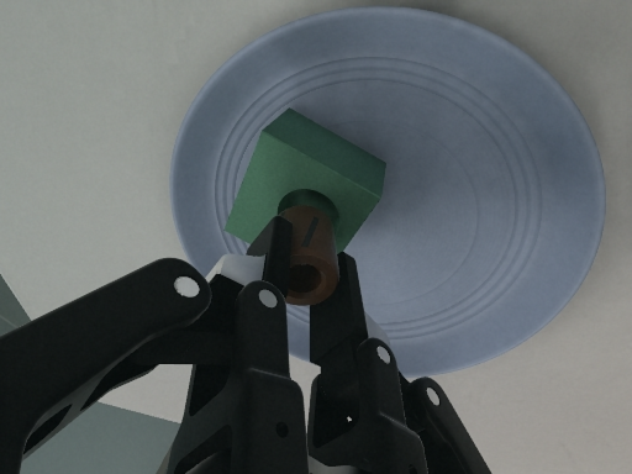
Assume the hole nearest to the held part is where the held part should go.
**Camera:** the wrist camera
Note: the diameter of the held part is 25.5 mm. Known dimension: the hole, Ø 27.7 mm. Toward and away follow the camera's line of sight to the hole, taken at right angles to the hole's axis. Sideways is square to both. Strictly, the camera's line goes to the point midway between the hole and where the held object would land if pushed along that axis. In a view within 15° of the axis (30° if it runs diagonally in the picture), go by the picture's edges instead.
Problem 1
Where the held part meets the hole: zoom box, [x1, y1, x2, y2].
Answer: [230, 130, 390, 290]
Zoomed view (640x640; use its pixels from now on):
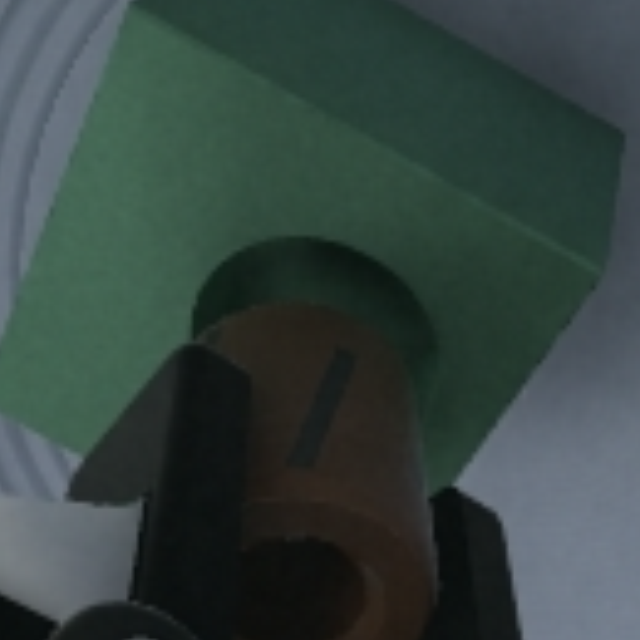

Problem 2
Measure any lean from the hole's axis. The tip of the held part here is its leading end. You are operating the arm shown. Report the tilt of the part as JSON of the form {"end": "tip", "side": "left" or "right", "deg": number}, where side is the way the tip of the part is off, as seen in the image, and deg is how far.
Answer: {"end": "tip", "side": "left", "deg": 14}
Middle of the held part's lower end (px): (292, 398)
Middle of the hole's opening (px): (312, 353)
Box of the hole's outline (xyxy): [189, 236, 439, 459]
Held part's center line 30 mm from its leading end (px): (291, 595)
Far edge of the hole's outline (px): (269, 445)
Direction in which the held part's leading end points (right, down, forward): [-0.03, -0.58, 0.81]
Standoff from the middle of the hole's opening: 7.0 mm
